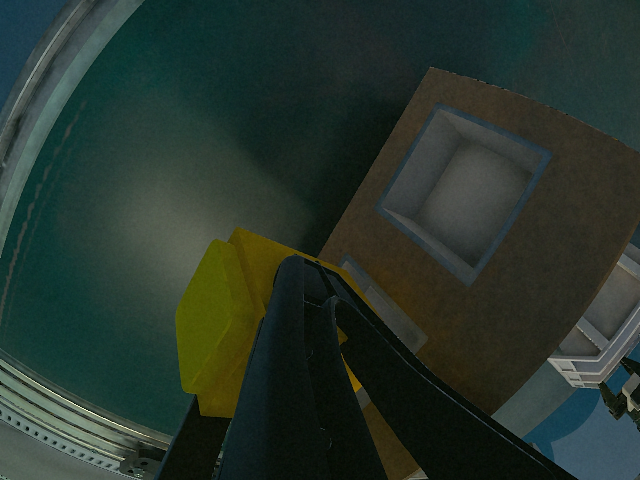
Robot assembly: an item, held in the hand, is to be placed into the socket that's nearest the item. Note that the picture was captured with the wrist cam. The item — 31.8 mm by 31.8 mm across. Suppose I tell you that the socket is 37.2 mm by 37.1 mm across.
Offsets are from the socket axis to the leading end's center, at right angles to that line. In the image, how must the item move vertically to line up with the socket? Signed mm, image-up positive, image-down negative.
+1 mm
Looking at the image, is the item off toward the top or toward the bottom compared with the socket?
It's off toward the bottom of the image.
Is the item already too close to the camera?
Yes
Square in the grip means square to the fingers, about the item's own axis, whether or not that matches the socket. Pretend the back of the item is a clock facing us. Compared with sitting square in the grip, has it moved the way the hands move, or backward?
It has moved backward, 8°.
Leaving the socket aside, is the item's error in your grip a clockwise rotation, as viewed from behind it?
No
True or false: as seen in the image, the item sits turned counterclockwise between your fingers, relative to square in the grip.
True
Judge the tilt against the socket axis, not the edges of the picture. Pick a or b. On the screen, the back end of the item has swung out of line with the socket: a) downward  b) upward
b
